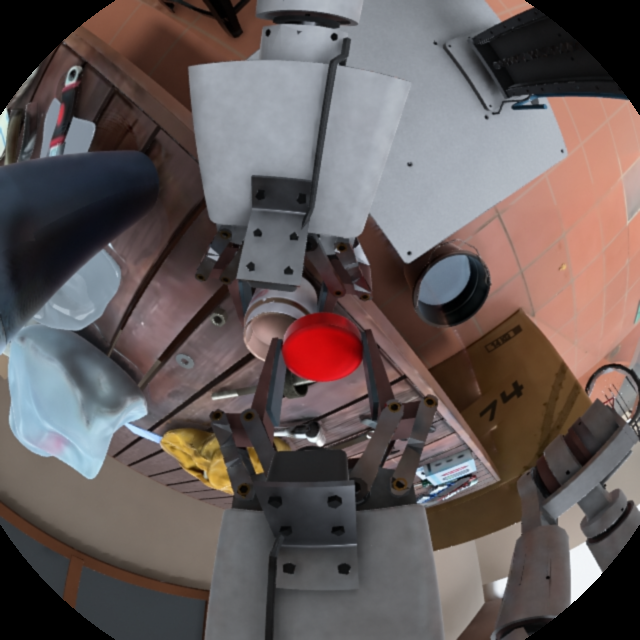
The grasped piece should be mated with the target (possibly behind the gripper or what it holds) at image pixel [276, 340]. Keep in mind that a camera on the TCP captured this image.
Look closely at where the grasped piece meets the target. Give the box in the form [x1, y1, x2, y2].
[200, 190, 450, 440]
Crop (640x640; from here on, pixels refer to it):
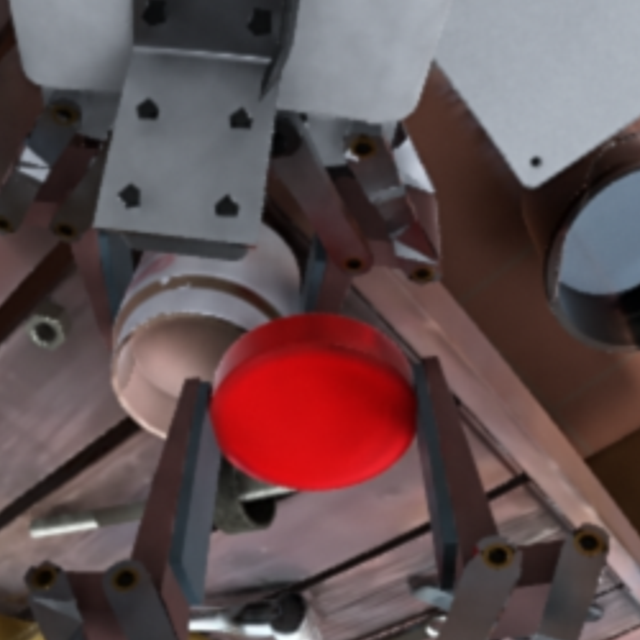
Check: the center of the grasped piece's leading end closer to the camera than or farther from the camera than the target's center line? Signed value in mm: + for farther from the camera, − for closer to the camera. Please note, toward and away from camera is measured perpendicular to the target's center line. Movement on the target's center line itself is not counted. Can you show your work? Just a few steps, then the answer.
Leading end at (314, 394), target at (196, 385)
Gap along the axis ≈ 3.2 mm
Pushed straight on, it lands at (314, 386)
Its miss has a component of 11.7 px closer to the camera
Scale that way ≈ 2.66 px/mm
Offset = 11.7 / 2.66 = 4.4 mm
Final answer: -4.4
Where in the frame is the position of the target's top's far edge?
(195, 447)
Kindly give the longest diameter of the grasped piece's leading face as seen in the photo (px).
200
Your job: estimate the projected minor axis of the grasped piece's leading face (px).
148
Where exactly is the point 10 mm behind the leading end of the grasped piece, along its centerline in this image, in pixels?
(314, 419)
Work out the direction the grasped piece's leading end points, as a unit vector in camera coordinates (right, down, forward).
[0.00, -0.61, 0.79]
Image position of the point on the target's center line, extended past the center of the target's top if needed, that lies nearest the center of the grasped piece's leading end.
(195, 393)
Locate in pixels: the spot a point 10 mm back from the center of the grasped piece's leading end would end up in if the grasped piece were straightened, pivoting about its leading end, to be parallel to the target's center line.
(314, 418)
